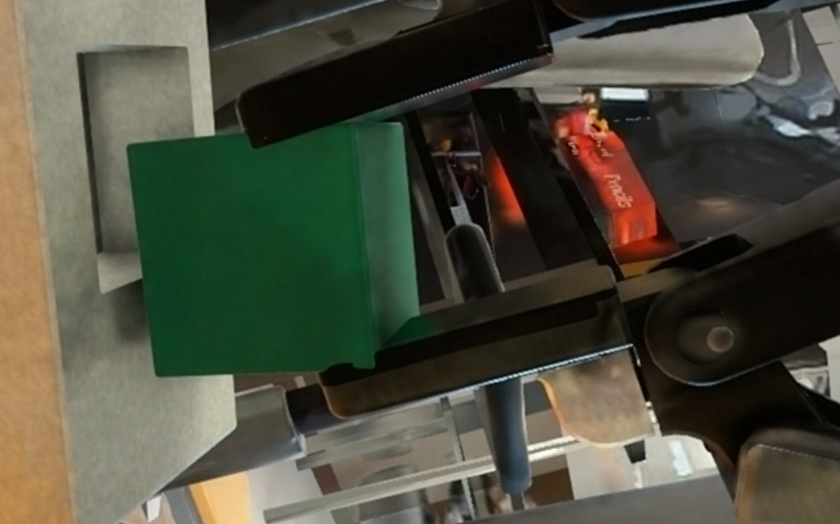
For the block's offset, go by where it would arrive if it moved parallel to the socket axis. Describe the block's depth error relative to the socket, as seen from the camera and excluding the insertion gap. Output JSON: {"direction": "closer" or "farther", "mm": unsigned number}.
{"direction": "farther", "mm": 1.2}
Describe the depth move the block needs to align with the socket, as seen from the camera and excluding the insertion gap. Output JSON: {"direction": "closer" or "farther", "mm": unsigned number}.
{"direction": "closer", "mm": 1.2}
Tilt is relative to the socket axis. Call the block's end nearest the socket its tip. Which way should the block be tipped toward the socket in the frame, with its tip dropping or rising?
rising
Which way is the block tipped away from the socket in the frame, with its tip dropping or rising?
dropping
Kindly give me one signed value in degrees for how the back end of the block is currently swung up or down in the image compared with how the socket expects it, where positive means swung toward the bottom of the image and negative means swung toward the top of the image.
-4°
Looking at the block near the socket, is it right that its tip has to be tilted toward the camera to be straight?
No
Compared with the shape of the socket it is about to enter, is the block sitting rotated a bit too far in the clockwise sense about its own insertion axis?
Yes
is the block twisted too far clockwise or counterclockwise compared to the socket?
clockwise
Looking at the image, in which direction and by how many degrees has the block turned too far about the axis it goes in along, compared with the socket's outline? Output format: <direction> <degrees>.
clockwise 3
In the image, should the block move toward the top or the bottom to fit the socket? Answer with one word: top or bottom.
top
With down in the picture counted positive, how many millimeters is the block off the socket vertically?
12.3 mm
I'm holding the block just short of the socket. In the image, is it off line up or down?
down
